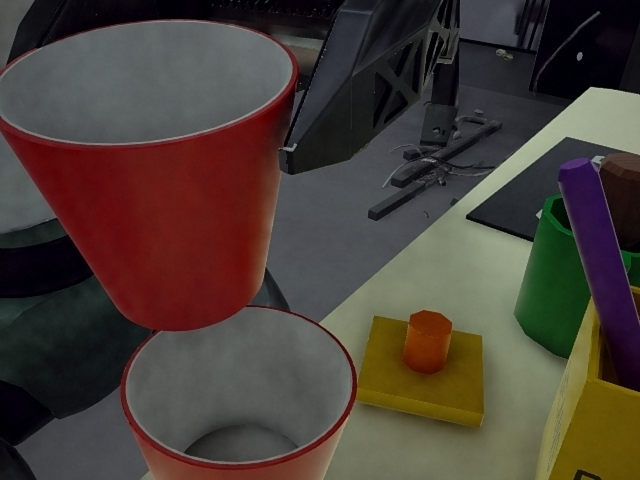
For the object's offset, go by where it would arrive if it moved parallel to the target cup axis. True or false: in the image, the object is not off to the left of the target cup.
False

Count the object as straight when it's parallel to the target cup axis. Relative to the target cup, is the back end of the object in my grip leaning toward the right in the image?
No

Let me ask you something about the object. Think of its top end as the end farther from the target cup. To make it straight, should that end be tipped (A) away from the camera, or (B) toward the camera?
A

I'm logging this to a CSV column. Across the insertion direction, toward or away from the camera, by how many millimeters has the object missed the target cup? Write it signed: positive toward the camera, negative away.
-14

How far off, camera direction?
14 mm too far from the camera.

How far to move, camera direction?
14 mm toward the camera.
